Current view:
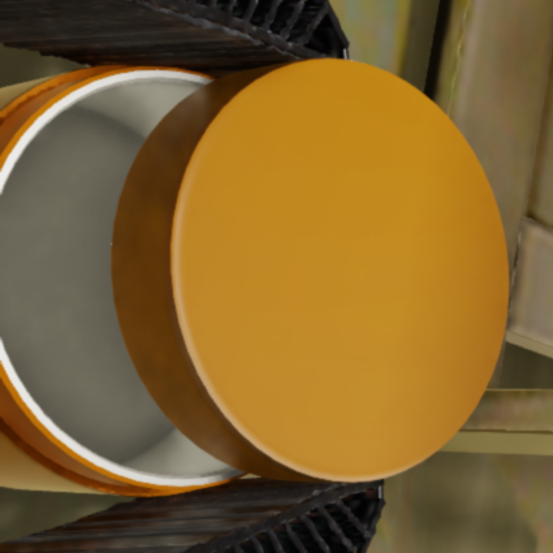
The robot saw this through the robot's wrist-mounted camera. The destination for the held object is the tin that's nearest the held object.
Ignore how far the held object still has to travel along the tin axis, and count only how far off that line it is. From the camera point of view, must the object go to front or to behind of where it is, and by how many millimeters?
To front, 15 mm

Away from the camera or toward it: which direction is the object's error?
Away from the camera.
